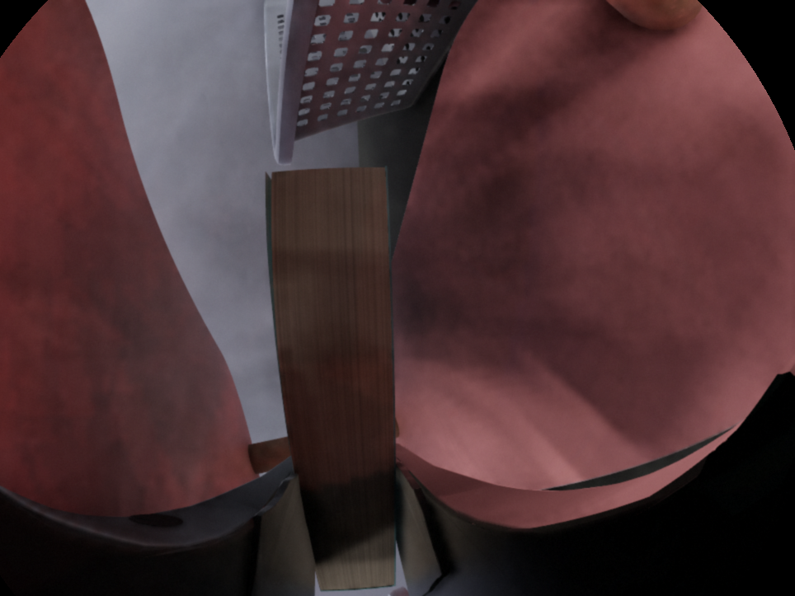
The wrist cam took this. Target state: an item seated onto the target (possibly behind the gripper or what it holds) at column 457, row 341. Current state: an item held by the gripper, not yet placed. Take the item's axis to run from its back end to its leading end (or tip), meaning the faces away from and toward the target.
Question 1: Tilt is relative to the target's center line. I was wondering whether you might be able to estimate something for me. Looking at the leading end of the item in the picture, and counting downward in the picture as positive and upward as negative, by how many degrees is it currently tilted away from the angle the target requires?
+10°
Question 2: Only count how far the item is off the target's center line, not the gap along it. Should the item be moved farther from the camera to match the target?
No
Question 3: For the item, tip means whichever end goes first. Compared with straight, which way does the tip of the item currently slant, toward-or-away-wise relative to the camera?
Toward the camera
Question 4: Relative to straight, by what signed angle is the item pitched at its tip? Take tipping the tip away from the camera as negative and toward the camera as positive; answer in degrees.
+10°
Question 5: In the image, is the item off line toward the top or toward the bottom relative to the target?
Toward the top
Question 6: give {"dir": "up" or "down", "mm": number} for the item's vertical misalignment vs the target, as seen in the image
{"dir": "up", "mm": 9.1}
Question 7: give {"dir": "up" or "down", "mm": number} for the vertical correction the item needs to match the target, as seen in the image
{"dir": "down", "mm": 9.1}
